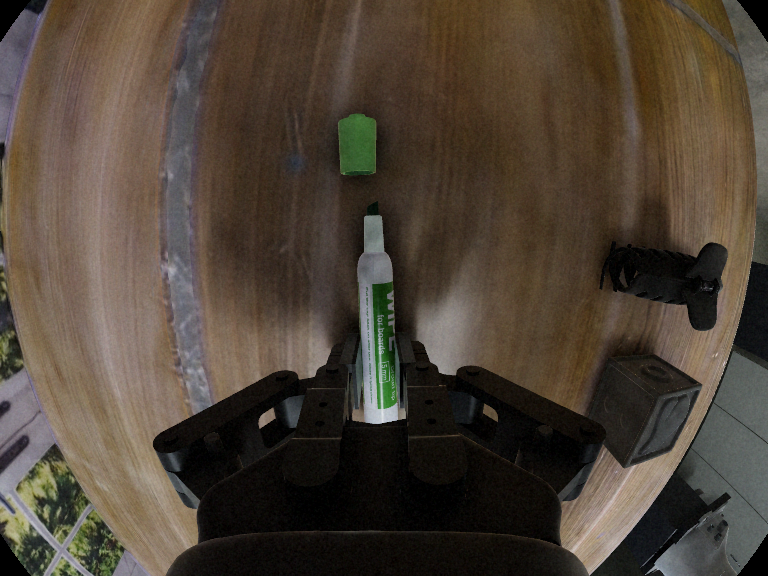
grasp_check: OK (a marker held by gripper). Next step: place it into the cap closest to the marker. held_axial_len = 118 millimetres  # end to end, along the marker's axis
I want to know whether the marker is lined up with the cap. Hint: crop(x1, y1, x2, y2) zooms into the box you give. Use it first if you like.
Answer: crop(320, 150, 450, 280)
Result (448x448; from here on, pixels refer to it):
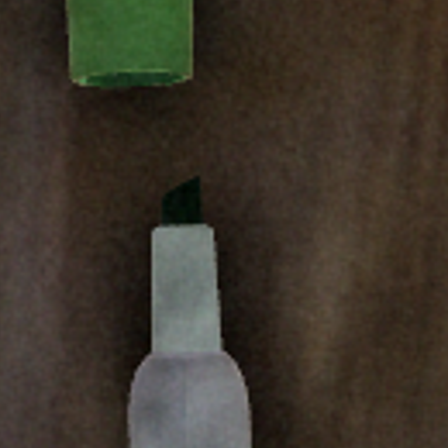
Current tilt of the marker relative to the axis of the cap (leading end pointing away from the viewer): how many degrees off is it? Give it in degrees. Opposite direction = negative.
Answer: +1.6
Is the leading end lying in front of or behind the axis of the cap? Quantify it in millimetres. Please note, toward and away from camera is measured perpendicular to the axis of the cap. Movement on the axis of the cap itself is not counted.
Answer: Can't tell exactly from this view: probably between 3.0 mm in front and 11.0 mm behind. A closer look or another angle would help.
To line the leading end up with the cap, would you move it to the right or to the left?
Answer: left
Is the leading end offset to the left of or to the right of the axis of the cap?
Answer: right
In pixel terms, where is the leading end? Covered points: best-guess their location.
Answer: (187, 176)
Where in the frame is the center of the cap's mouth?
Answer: (132, 79)
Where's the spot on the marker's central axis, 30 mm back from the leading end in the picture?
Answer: (195, 403)
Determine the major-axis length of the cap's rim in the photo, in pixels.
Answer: 105 px
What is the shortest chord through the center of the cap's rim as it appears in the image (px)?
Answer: 14 px
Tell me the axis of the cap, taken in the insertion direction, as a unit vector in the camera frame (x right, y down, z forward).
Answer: [-0.03, -0.97, -0.23]
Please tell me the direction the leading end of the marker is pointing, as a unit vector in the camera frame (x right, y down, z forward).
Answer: [-0.03, -0.98, -0.20]
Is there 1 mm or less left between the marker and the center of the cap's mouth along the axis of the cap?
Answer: no
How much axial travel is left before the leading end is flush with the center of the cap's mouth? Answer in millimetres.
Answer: 12.9 mm
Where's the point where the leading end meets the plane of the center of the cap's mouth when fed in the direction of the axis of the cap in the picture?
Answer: (184, 79)
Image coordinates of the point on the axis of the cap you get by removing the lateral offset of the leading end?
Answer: (135, 177)
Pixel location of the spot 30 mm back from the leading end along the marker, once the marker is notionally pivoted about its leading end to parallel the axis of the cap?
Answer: (194, 402)
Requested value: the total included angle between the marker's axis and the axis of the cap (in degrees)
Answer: 1.6 deg
